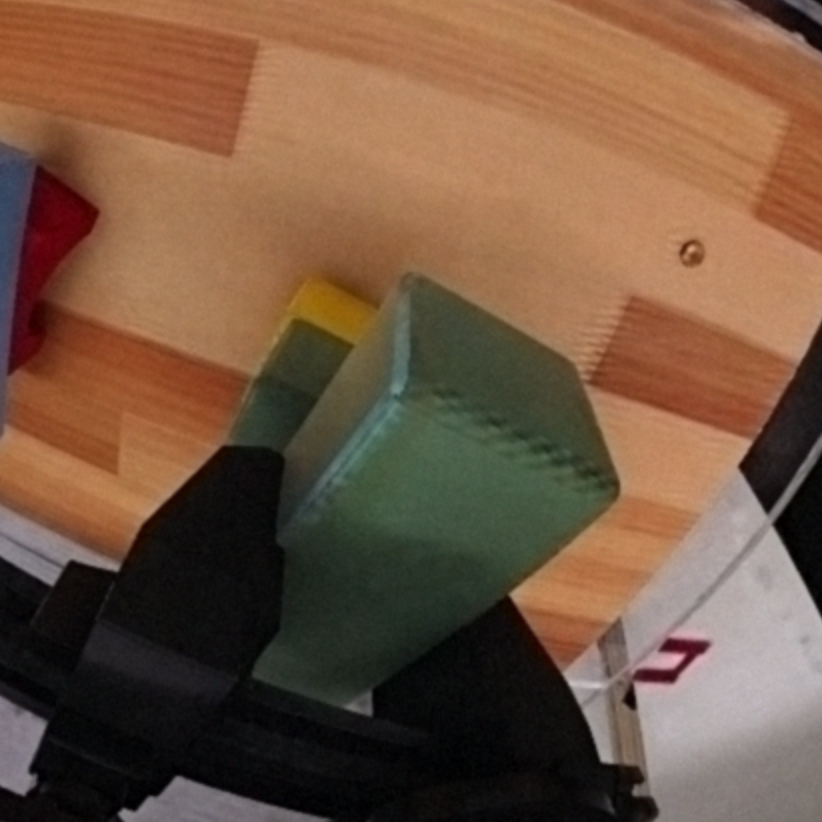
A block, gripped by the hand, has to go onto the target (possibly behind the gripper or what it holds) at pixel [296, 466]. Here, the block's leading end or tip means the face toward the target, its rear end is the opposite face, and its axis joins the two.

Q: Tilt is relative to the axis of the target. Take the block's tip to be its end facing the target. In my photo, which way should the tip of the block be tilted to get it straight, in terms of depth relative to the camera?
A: Away from the camera
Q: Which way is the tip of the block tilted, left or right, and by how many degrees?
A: Left, 4 degrees
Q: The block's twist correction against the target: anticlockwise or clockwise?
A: The twist correction is anticlockwise.
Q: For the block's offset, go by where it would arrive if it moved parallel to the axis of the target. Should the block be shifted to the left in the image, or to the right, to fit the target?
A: It should be shifted to the left.
